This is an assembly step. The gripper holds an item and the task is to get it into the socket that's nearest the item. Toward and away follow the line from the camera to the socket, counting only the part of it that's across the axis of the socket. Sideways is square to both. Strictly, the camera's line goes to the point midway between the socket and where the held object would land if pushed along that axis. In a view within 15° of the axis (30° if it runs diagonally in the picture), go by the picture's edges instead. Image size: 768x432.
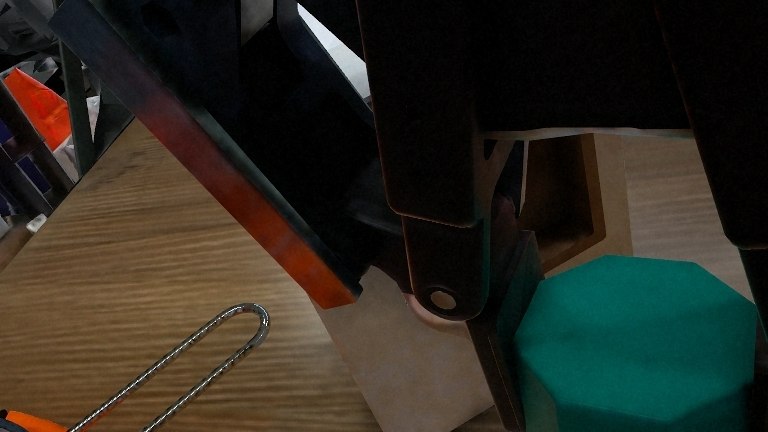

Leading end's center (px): [579, 344]
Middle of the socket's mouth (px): [514, 206]
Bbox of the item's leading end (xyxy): [526, 249, 623, 427]
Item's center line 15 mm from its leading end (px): [623, 393]
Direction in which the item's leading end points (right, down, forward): [-0.29, -0.43, 0.85]
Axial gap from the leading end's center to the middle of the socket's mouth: 32.2 mm
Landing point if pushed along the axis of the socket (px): [496, 261]
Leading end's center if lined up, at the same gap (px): [605, 282]
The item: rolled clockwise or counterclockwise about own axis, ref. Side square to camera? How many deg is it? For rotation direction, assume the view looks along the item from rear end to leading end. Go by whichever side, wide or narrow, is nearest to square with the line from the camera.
25° clockwise
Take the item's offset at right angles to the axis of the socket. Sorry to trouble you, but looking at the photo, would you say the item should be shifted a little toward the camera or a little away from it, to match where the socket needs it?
toward
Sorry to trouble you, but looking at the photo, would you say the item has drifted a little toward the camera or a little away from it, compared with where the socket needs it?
away
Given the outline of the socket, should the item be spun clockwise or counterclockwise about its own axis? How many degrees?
6° counterclockwise
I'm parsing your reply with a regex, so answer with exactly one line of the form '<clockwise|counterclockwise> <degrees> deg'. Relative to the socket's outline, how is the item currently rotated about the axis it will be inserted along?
clockwise 6 deg
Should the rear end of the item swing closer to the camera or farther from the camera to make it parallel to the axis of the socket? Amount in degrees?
7° farther
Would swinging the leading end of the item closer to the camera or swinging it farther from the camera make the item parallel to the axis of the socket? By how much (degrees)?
7° closer
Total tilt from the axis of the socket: 7°
